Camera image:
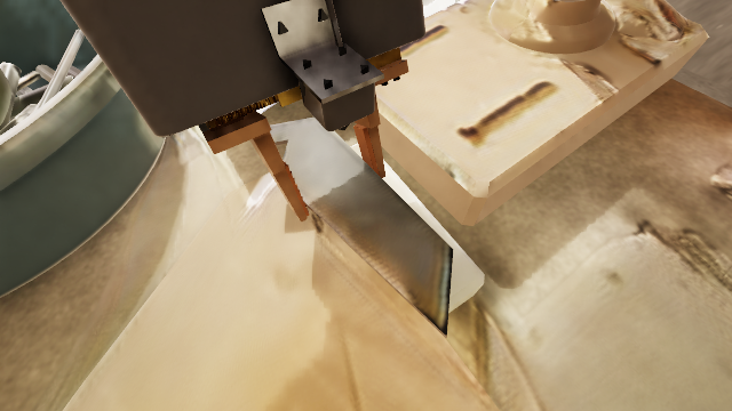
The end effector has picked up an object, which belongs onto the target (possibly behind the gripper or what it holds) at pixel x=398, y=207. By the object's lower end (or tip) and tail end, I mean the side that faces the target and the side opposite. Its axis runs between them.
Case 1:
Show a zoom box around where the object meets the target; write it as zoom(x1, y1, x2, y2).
zoom(170, 31, 550, 411)
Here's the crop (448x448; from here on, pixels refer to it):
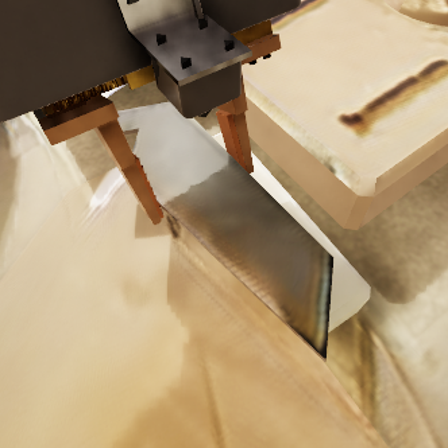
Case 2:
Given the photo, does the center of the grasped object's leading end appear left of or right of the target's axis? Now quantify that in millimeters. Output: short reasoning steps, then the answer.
Lower end at (200, 193), target at (268, 208)
Gap along the axis ≈ 25.4 mm
Pushed straight on, it lands at (206, 217)
Its miss has a component of 62.6 px left
Scale that way ≈ 1.73 px/mm
Offset = 62.6 / 1.73 = 36.2 mm
=> Left, 36.2 mm
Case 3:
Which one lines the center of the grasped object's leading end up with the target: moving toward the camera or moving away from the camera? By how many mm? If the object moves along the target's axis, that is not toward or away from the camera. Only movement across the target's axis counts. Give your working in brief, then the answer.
Lower end at (200, 193), target at (268, 208)
Gap along the axis ≈ 25.4 mm
Pushed straight on, it lands at (206, 217)
Its miss has a component of 4.0 px toward the camera
Scale that way ≈ 1.49 px/mm
Offset = 4.0 / 1.49 = 2.7 mm
=> Away, 2.7 mm
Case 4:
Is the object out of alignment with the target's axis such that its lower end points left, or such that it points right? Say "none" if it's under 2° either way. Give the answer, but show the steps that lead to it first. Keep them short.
Lower end at (200, 193)
10 mm back along its center line: (196, 180)
If it were straight, that would be at (198, 182)
The difference has a component of 1.3 px left
At about 2.01 px/mm, that's 1.3 / 2.01 = 0.6 mm
Its tail end leans asin(0.6 / 10) = 3° that way, so its lower end points right
=> Right
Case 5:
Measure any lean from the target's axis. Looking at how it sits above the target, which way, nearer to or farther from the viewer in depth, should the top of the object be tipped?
Toward the viewer
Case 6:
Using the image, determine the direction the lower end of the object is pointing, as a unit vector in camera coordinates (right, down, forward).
[0.13, 0.63, 0.77]
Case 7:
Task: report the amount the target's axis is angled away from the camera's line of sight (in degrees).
31°
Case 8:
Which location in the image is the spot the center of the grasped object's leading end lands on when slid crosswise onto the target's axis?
(269, 183)
